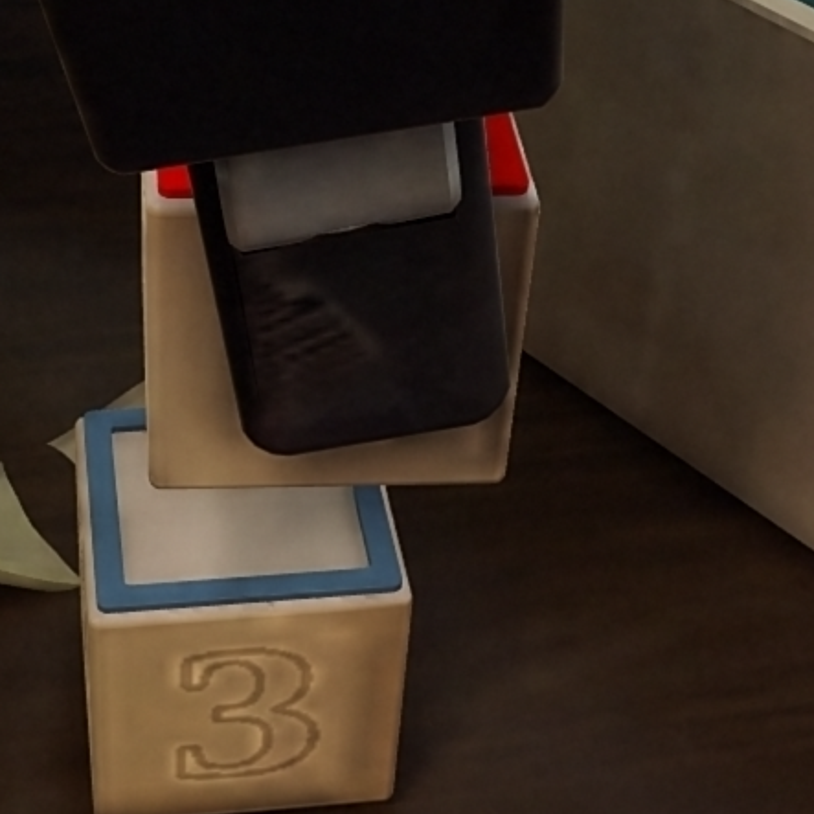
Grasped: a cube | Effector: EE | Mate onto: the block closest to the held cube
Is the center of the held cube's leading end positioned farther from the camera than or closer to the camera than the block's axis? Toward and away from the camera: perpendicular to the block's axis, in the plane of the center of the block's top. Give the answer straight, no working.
closer

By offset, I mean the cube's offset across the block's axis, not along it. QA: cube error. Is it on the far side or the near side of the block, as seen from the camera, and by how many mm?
Near side, 5 mm

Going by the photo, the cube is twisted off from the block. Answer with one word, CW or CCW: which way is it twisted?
CW

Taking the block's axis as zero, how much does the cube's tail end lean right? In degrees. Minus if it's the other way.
0

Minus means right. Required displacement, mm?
7 mm
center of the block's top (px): [236, 493]
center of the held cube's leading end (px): [313, 379]
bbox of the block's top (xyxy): [80, 392, 407, 608]
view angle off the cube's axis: 51°
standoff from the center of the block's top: 18 mm
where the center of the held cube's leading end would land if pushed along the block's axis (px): [306, 527]
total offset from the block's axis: 8 mm
